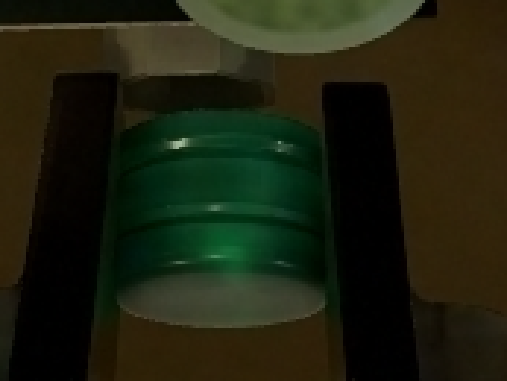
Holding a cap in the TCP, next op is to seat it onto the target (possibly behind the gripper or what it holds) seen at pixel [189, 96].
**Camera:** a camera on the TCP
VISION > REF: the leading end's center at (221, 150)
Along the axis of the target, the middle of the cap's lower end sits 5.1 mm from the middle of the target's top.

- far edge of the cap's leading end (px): (220, 188)
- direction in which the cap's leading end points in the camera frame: [0.03, -0.85, 0.52]
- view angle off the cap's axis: 69 deg
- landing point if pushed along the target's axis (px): (220, 106)
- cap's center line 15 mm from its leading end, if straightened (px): (223, 284)
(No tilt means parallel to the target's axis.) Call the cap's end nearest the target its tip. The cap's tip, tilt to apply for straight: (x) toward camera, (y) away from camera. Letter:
x
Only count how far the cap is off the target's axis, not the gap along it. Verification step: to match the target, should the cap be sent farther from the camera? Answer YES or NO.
NO
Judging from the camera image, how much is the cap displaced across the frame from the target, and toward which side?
3.4 mm toward the right
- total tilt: 7 deg
